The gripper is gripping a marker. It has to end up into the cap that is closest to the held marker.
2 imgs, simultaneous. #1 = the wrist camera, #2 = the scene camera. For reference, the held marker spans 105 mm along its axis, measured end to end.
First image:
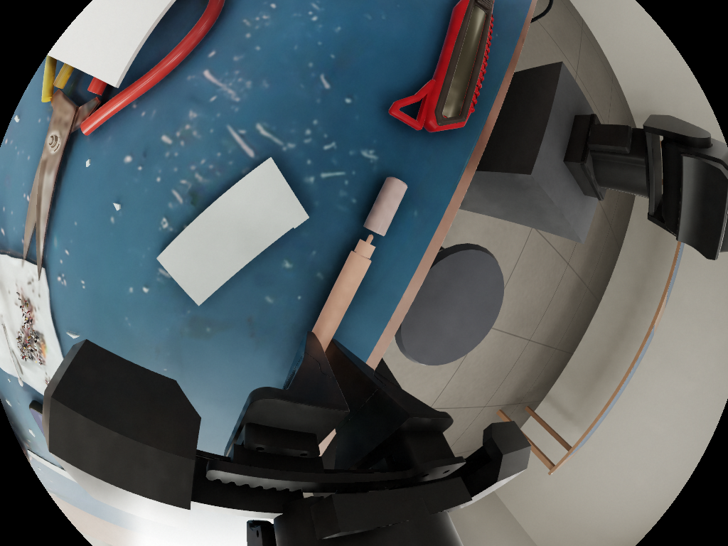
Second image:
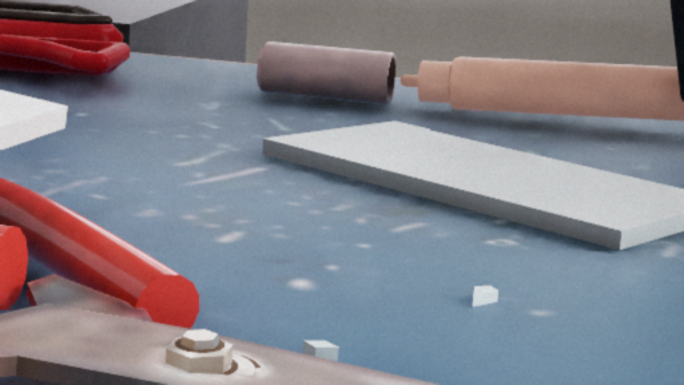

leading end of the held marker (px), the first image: (372, 234)
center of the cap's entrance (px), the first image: (373, 231)
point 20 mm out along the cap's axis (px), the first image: (357, 265)
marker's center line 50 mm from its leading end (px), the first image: (329, 318)
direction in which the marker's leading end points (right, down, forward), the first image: [0.45, -0.89, -0.11]
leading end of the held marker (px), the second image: (400, 80)
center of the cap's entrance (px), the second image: (391, 78)
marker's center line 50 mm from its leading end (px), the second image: (631, 91)
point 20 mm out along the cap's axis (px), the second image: (481, 87)
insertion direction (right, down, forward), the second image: [-0.98, -0.11, 0.18]
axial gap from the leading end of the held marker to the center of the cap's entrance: 0.0020 m
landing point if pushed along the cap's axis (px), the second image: (391, 79)
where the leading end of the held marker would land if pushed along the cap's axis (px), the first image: (373, 231)
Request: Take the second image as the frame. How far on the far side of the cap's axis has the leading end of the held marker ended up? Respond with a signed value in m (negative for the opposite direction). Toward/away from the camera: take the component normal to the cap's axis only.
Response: 0.0001
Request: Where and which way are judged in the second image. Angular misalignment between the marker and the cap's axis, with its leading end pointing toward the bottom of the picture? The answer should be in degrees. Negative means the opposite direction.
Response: 3
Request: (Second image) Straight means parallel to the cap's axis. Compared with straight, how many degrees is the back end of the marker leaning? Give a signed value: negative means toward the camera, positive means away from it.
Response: -4°
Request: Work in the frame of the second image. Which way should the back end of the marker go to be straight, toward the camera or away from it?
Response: Away from the camera, by 4°.
